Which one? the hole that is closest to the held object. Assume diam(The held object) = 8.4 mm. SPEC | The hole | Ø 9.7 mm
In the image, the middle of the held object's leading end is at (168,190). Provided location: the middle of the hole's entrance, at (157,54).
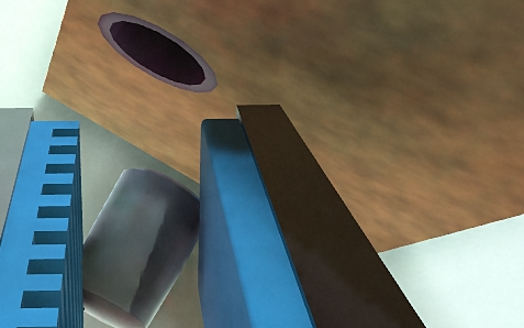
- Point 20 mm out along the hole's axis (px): (49,244)
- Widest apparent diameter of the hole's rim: 108 px
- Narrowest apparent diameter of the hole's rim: 37 px
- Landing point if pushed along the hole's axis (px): (227,82)
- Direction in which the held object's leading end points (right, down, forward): [0.46, -0.85, 0.24]
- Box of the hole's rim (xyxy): [110, 21, 204, 85]
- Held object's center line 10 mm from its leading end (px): (114,290)
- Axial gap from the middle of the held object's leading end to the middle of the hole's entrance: 11.2 mm
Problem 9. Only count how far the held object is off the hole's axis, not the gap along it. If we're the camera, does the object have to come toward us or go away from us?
away from us
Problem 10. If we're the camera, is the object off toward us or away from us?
toward us
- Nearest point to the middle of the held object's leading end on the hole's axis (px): (97,158)
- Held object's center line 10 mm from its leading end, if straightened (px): (112,290)
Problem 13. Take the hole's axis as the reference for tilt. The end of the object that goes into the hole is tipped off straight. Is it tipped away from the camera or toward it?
away
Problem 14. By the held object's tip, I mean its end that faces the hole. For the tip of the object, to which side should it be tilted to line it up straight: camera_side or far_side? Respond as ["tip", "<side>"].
["tip", "camera_side"]
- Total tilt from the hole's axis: 4.0 degrees
